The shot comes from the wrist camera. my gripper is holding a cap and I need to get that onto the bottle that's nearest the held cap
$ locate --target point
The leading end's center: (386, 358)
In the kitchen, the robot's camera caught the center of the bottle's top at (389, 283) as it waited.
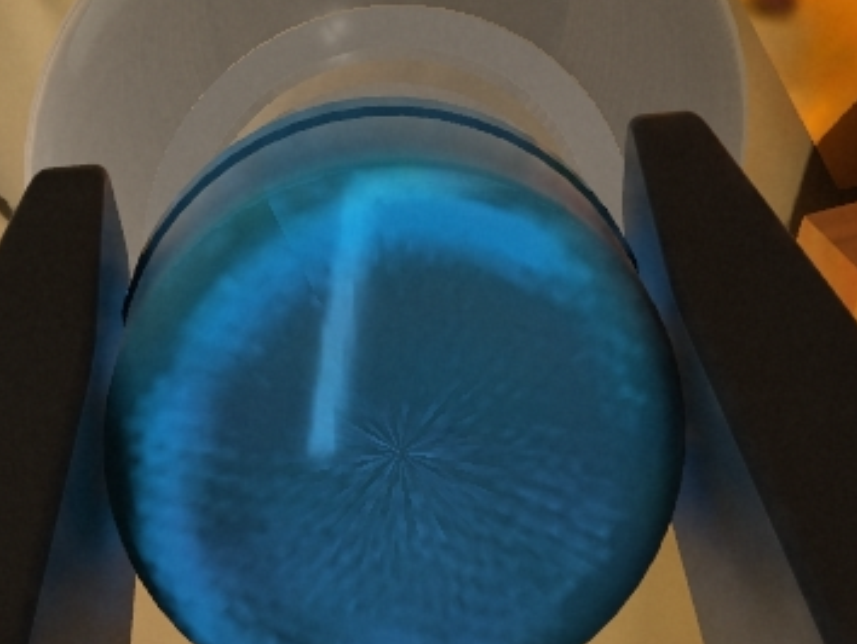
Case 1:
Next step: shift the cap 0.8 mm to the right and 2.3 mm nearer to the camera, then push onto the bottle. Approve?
Yes. It's already straight, so go ahead.

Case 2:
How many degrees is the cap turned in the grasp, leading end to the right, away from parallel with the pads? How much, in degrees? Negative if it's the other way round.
-1
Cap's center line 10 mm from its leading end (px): (395, 414)
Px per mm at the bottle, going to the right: 15.7
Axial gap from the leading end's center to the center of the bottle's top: 8.0 mm
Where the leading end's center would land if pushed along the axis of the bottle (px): (381, 319)
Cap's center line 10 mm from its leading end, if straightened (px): (394, 413)
